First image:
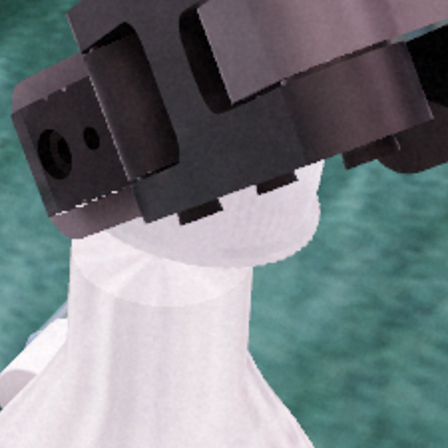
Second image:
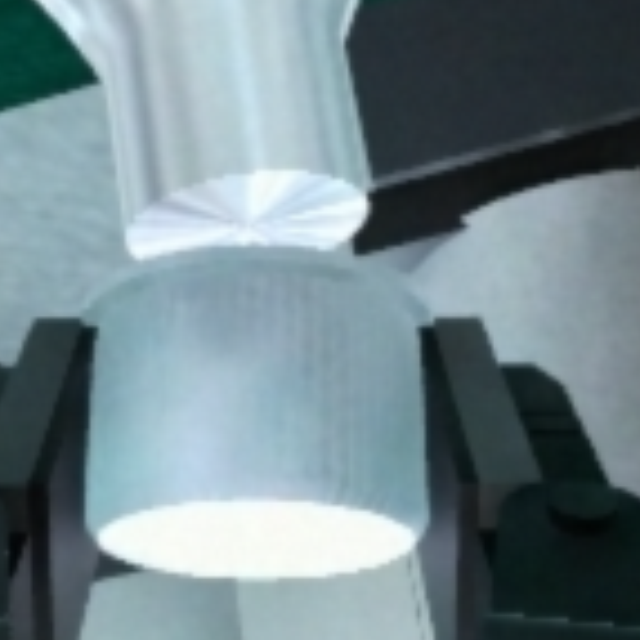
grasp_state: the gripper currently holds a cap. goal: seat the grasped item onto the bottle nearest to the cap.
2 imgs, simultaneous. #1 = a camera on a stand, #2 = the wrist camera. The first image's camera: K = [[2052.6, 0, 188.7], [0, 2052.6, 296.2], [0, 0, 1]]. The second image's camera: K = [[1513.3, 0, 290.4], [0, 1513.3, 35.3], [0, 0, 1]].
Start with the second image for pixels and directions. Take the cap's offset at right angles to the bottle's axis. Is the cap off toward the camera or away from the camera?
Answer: toward the camera
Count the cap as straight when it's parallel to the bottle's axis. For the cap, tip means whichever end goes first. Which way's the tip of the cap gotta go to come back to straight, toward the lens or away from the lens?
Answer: Toward
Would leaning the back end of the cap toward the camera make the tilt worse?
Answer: Yes
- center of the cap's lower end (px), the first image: x=194, y=196
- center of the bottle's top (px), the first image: x=162, y=247
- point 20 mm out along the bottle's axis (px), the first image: x=168, y=131
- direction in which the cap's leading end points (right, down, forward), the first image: [-0.18, 0.81, 0.56]
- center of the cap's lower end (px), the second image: x=258, y=315
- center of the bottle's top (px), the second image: x=248, y=227
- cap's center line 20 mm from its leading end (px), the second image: x=256, y=520
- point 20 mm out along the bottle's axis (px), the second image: x=275, y=412
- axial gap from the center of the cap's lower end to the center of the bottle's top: 12 mm
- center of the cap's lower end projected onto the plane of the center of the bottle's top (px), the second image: x=242, y=208
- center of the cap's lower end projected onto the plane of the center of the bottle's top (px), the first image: x=190, y=263
